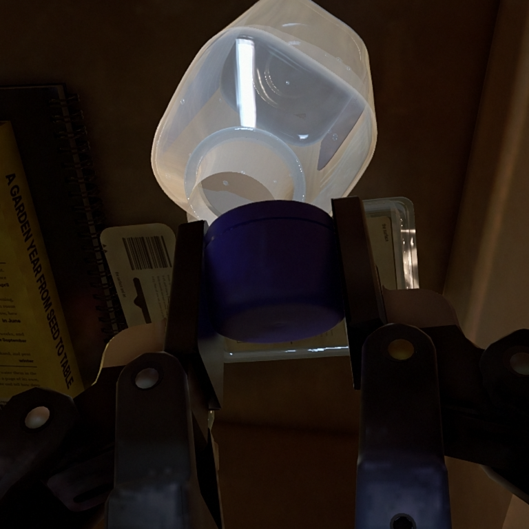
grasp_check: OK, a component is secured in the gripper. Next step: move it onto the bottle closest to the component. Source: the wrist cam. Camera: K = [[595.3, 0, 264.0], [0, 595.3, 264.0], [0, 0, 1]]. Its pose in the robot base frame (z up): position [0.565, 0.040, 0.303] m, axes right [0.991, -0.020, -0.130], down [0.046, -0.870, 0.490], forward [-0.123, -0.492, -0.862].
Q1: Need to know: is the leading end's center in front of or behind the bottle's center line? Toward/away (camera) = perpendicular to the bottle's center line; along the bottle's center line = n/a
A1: in front
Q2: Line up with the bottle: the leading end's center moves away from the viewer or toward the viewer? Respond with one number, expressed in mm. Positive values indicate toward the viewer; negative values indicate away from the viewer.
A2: -5.2
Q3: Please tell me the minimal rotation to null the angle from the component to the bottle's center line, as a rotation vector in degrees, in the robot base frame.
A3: [-36, -10, 0]
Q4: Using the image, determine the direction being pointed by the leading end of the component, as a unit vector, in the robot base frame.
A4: [-0.17, 0.58, -0.79]
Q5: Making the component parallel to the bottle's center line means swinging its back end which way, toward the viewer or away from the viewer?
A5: toward
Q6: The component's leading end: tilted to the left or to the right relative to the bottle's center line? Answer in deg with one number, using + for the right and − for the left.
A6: -20.5
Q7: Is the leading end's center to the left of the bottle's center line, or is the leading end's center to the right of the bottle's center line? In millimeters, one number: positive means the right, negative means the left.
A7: +9.5
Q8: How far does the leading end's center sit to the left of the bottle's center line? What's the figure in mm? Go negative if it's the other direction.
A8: -9.5
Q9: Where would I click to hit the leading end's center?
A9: (270, 232)
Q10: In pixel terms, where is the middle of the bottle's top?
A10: (232, 216)
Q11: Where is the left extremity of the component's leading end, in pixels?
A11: (204, 230)
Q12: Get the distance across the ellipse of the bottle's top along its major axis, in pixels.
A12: 95 px
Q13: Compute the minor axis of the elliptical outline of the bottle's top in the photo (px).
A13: 84 px
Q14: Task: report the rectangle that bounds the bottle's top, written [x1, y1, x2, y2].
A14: [186, 172, 278, 257]
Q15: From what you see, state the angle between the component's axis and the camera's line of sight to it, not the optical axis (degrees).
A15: 62.3°
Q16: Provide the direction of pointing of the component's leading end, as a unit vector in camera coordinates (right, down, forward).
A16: [-0.08, -0.91, 0.42]
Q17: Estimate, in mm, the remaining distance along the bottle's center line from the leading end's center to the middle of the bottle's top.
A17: 11.2 mm
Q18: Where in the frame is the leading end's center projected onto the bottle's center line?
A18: (223, 237)
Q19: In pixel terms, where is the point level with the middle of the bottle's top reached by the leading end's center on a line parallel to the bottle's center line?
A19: (276, 211)
